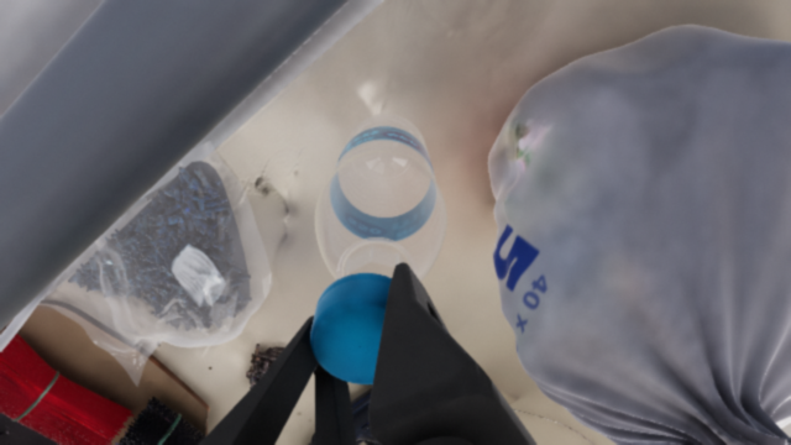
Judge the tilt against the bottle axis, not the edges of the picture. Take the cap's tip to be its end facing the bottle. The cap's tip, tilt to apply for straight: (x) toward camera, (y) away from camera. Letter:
y
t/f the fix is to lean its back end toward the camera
true
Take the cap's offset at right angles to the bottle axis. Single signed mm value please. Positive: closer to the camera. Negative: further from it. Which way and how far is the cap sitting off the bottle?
2
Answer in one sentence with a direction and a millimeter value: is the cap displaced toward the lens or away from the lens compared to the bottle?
It is displaced 2 mm toward the lens.
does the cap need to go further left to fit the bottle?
no
